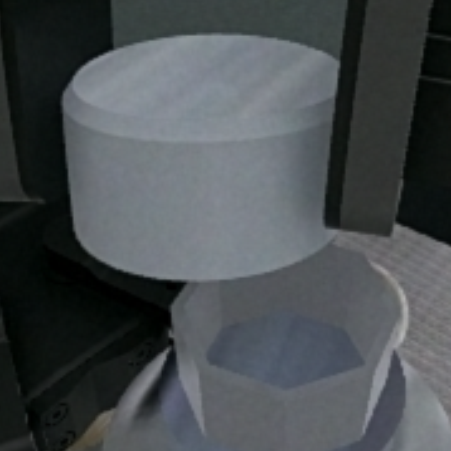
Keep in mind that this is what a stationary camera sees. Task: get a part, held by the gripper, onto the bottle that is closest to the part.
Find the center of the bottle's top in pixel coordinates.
(286, 306)
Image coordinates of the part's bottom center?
(208, 206)
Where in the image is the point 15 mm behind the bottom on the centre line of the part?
(210, 84)
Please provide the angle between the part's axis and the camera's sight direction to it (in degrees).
62°
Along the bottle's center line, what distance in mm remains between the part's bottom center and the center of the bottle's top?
6 mm
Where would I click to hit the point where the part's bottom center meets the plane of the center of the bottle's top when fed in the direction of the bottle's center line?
(210, 243)
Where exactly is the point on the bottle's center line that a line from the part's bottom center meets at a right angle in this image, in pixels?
(288, 269)
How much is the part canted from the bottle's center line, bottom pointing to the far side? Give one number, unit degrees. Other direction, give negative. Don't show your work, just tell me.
-11
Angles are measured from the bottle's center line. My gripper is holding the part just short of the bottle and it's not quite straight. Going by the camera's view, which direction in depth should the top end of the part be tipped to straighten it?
Toward the camera
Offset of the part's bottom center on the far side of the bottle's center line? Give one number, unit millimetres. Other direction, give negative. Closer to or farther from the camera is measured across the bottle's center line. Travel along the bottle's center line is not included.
11
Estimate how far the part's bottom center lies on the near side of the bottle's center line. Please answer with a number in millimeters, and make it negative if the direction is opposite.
-11
